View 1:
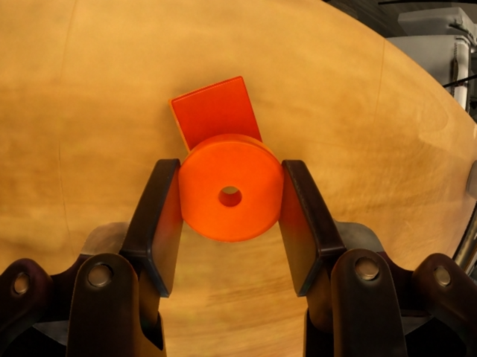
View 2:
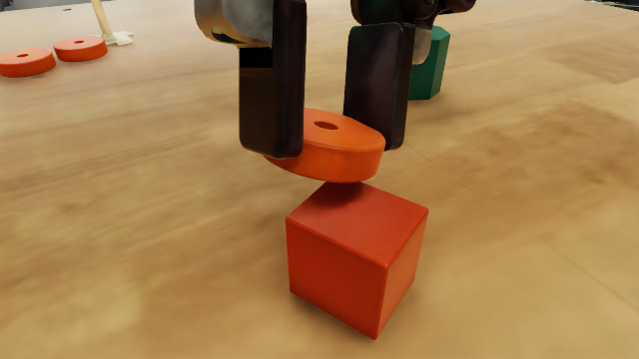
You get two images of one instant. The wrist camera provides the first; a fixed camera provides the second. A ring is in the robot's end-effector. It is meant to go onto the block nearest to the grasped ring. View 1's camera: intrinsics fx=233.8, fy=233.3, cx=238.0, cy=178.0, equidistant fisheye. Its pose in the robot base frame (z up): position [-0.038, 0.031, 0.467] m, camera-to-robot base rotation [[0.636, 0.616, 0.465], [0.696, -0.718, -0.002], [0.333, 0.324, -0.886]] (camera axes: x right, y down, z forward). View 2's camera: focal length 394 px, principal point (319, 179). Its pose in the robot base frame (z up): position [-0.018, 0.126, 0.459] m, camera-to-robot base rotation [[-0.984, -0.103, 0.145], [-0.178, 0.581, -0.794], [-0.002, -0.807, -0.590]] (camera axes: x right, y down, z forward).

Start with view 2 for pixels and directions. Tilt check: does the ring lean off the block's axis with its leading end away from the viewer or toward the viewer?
Toward
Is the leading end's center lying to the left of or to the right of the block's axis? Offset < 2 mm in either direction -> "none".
Left
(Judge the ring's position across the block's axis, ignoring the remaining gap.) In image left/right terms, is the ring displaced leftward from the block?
Yes
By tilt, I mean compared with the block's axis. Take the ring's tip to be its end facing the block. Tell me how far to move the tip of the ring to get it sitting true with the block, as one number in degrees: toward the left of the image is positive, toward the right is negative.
-11°
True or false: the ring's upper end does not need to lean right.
true
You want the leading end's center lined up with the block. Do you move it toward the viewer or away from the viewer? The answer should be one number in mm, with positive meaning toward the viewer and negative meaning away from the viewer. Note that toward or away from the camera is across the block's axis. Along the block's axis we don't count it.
14.1
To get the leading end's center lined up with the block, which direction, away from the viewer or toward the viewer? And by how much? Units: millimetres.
Toward, 14.1 mm
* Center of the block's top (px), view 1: (222, 128)
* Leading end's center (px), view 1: (231, 184)
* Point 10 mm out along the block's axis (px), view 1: (230, 132)
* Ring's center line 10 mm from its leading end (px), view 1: (231, 197)
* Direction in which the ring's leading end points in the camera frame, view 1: [-0.04, -0.38, 0.92]
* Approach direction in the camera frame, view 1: [-0.33, -0.32, 0.89]
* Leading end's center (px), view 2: (317, 156)
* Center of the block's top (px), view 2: (358, 211)
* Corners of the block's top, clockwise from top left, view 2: (282, 217), (335, 170), (430, 206), (388, 268)
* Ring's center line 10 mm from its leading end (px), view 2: (324, 125)
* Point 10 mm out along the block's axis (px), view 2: (360, 184)
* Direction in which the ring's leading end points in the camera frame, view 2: [-0.20, 0.90, 0.40]
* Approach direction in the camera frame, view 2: [0.00, 0.81, 0.59]
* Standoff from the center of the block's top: 9.5 mm
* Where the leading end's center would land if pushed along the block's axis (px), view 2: (318, 181)
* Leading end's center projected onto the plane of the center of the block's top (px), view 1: (223, 176)
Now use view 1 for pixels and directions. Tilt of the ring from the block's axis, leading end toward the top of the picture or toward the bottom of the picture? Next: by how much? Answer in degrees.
Up, 2°
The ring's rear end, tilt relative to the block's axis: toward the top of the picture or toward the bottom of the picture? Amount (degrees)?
Down, 2°
